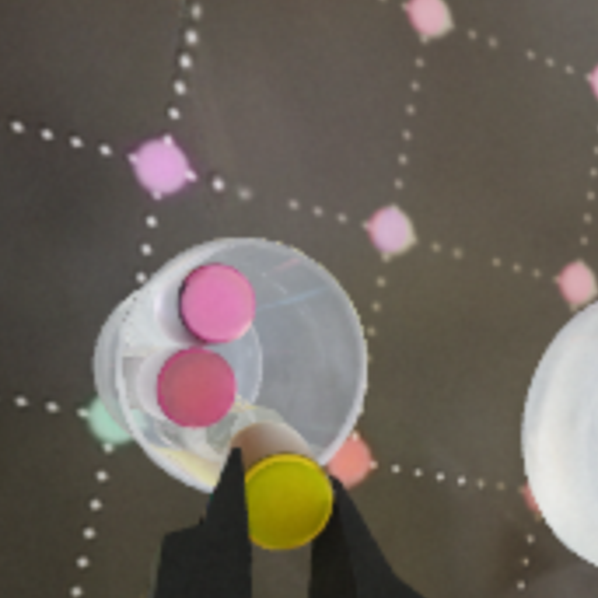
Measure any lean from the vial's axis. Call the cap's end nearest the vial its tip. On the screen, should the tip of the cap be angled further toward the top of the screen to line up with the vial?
No
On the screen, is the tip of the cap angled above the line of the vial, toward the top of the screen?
Yes
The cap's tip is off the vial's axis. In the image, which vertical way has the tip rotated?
Up
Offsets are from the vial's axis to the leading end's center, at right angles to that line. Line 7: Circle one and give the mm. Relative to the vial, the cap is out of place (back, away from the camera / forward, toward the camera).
Forward, toward the camera, 4 mm
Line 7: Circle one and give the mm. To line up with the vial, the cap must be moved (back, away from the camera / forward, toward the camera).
Back, away from the camera, 4 mm
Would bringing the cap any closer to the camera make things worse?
Yes
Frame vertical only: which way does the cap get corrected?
Toward the top
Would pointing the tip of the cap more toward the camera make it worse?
No
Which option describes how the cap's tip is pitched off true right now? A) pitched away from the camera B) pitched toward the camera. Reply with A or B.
A
